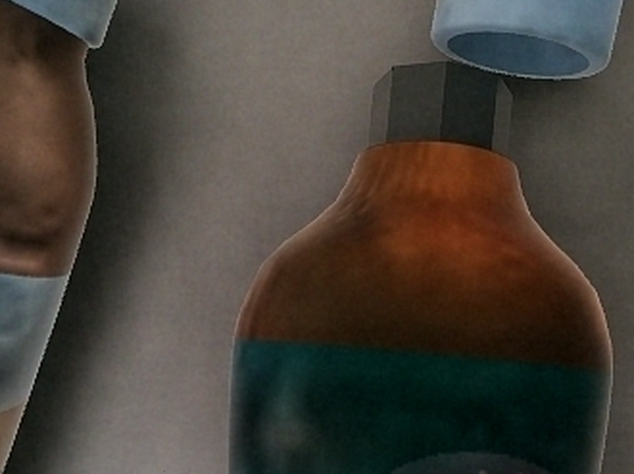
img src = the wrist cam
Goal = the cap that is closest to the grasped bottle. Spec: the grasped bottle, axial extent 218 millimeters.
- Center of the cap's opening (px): [517, 55]
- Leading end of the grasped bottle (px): [442, 90]
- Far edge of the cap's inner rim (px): [510, 72]
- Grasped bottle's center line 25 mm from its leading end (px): [430, 230]
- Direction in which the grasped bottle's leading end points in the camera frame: [0.09, -1.00, 0.04]
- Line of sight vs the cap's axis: 75°
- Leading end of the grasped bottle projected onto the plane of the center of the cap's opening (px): [450, 53]
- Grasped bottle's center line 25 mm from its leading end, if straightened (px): [415, 231]
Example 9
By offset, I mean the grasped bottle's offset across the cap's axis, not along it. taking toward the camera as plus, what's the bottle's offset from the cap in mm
-5.6 mm
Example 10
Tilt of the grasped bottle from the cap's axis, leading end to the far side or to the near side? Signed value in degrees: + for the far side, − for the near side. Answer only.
10
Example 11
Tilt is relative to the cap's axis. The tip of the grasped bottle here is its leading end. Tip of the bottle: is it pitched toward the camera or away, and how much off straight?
Away, 10°
